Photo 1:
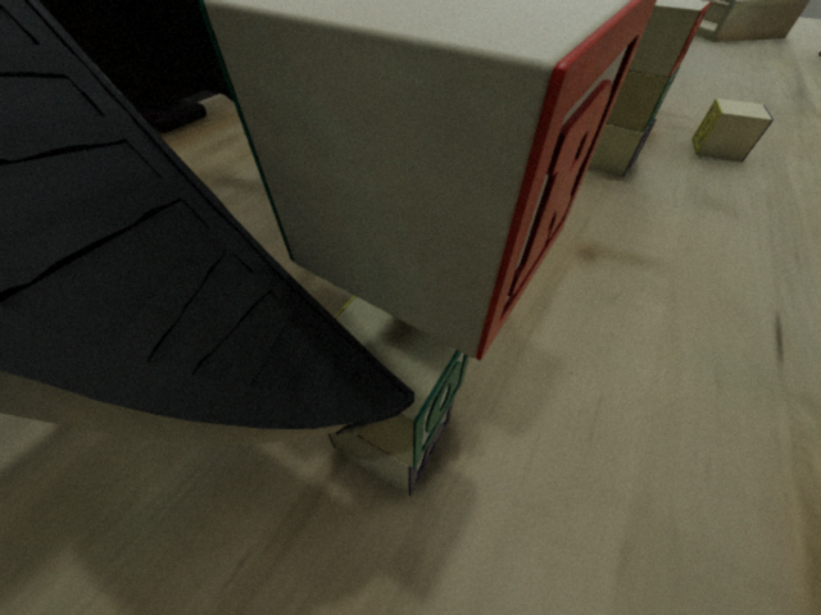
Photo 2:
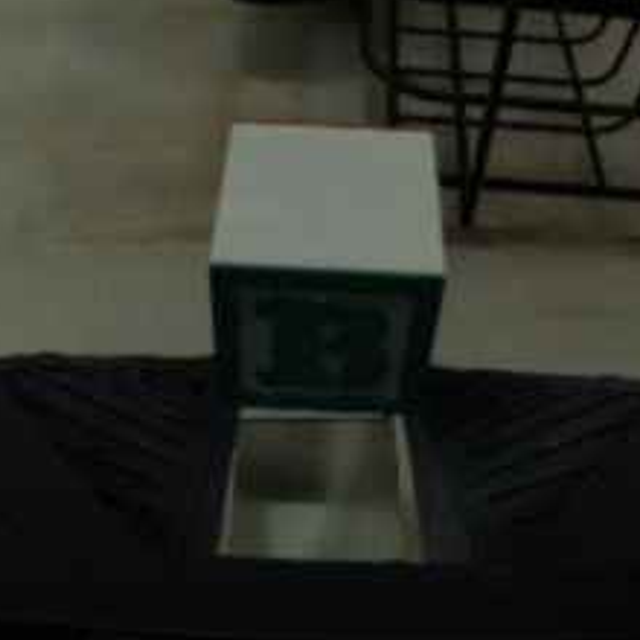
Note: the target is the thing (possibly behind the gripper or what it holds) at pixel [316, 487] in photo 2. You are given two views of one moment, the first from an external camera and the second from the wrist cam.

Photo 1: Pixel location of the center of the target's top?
(390, 337)
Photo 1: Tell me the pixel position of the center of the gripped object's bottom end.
(433, 244)
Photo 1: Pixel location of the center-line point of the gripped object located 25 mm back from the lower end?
(445, 43)
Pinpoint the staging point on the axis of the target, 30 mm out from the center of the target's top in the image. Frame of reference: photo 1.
(383, 228)
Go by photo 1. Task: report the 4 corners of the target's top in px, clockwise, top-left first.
(372, 274), (478, 320), (416, 424), (295, 355)
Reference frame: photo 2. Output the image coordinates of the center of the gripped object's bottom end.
(322, 333)
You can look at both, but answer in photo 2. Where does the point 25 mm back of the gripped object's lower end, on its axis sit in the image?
(329, 213)
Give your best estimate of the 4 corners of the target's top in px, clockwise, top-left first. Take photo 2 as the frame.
(234, 417), (394, 415), (406, 564), (228, 565)
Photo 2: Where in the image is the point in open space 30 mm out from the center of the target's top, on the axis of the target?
(318, 386)
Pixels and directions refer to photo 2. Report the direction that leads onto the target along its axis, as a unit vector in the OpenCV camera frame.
[0.00, 0.70, 0.71]
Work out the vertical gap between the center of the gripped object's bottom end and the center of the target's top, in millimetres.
31 mm
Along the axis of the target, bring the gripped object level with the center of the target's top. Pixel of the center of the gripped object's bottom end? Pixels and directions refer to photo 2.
(319, 442)
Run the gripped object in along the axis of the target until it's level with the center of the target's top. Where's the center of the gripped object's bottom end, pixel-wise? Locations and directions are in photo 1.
(425, 357)
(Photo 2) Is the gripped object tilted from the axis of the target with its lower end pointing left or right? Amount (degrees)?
Left, 1.5°
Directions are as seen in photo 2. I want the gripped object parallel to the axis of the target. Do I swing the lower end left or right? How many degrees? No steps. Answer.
Right, 1.5°
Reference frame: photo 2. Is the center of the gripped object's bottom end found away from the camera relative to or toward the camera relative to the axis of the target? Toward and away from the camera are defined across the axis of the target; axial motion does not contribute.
Away
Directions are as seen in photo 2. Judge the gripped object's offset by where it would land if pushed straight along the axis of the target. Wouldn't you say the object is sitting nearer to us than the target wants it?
No
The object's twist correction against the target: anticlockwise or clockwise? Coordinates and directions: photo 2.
The twist correction is anticlockwise.
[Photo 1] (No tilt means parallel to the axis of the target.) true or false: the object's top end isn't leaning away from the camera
true
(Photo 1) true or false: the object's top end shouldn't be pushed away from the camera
false
